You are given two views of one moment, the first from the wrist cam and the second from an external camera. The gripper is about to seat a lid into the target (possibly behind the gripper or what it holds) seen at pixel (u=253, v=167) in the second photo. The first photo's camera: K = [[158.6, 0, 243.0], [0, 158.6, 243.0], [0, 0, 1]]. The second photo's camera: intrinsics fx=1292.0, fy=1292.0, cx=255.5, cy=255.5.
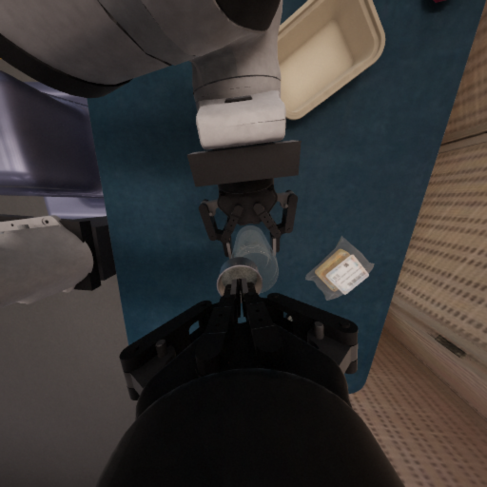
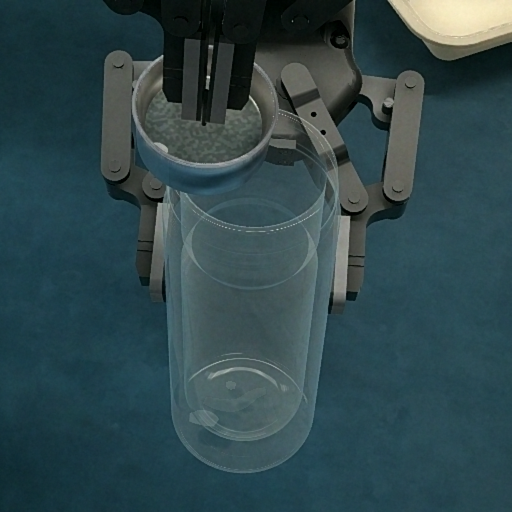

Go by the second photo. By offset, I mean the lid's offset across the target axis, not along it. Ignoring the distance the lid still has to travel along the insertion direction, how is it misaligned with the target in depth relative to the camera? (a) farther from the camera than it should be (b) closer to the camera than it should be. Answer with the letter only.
a
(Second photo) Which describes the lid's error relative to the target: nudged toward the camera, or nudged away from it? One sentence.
It's nudged away from the camera.
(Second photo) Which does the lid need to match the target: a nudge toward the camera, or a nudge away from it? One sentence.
It needs a nudge toward the camera.
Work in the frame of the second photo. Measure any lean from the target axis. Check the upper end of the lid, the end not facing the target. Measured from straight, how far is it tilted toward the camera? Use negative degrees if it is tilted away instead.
9.0°
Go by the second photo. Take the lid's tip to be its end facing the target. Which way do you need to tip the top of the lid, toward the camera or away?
away
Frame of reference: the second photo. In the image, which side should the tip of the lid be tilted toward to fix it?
Right
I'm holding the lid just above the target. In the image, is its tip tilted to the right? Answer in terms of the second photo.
No
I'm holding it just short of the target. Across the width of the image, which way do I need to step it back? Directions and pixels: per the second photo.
To the right.
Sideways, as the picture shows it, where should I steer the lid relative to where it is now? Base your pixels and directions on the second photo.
Further right
